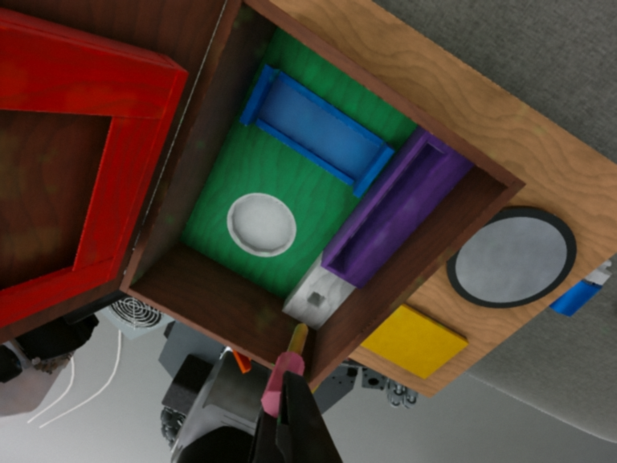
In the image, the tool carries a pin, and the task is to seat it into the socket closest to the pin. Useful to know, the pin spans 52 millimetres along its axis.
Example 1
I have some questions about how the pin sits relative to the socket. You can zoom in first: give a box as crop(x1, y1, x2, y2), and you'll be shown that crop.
crop(210, 240, 350, 380)
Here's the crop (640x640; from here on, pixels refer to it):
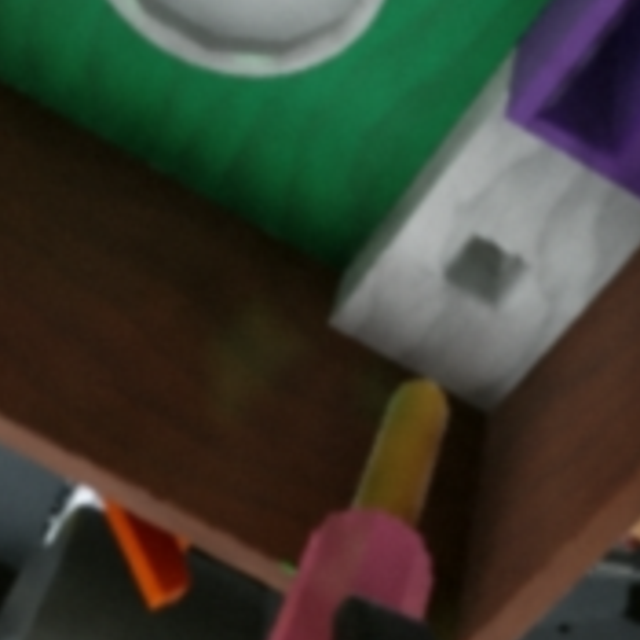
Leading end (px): (424,392)
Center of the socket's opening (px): (486,272)
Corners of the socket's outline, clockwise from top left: (475,234), (531,267), (496,308), (441,277)
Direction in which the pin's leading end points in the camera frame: [0.16, -0.24, 0.96]
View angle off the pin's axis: 32°
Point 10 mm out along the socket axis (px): (477,326)
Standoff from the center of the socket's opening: 21.9 mm
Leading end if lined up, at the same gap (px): (465,399)
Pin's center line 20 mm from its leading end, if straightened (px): (395,538)
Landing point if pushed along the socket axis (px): (450,265)
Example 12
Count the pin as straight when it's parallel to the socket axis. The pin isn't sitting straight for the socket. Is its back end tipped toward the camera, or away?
Toward
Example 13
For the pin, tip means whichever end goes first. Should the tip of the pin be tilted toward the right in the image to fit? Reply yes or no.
no
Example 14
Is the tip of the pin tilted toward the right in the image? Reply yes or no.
yes
